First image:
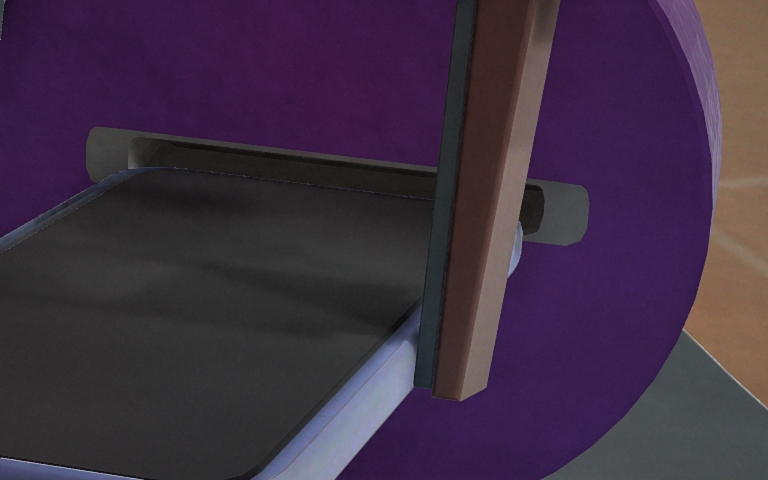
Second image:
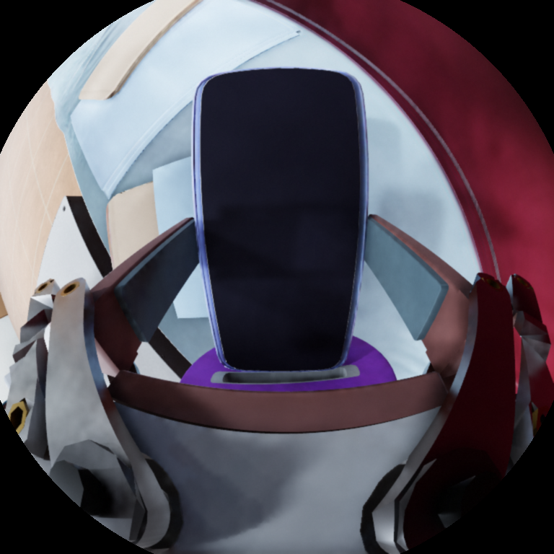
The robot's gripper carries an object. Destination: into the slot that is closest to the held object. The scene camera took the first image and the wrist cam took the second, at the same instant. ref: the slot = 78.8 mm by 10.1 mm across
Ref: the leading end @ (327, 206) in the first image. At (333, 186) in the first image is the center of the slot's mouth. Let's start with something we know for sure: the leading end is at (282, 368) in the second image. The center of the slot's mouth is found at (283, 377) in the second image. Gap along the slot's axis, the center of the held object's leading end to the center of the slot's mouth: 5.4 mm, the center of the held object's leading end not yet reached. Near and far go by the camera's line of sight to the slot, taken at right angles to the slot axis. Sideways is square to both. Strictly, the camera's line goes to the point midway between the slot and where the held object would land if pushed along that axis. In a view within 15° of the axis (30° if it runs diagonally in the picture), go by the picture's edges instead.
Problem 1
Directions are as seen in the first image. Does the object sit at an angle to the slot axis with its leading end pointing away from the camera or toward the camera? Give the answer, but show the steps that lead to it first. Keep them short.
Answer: Leading end at (327, 206)
50 mm back along its center line: (243, 272)
If it were straight, that would be at (267, 309)
The difference has a component of 18.6 px toward the camera
At about 5.45 px/mm, that's 18.6 / 5.45 = 3.4 mm
Its rear end leans asin(3.4 / 50) = 4° that way, so its leading end points away from the camera
Answer: Away

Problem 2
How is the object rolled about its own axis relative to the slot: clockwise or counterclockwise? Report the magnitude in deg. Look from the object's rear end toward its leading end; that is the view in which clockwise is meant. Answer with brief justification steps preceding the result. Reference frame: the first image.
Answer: Across its leading end, its midline runs from (325, 229) to (328, 184)
Matched to the slot, that would run from (325, 229) to (329, 184)
So it's rolled about 1° counterclockwise
Answer: 1° counterclockwise

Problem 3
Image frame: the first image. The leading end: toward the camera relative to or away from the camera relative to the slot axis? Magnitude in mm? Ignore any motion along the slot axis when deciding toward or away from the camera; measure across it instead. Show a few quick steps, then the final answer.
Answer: The first image: leading end at (327, 206), slot at (333, 186)
The second image: leading end at (282, 368), slot at (283, 377)
Let g be the gap along the axis, d the offset away from the first image's camera, and s the offset to the right in the first image
s ≈ 1.0 mm
In the first image it looks 3.9 mm out along the axis: 0.39 g + 0.92 d = 3.9
In the second image it looks 5.5 mm out along the axis: 0.75 g + 0.57 d + 0.35 s = 5.5
Solving: g = 5.4 mm, d = 2.0 mm
Answer: 2.0 mm away

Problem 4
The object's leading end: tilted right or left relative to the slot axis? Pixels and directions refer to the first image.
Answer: Right
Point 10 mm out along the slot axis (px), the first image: (322, 204)
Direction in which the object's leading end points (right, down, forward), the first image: [0.25, -0.23, 0.94]
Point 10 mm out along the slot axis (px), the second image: (282, 365)
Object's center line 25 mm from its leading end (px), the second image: (282, 337)
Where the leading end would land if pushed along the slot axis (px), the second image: (283, 374)
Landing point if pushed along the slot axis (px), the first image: (333, 197)
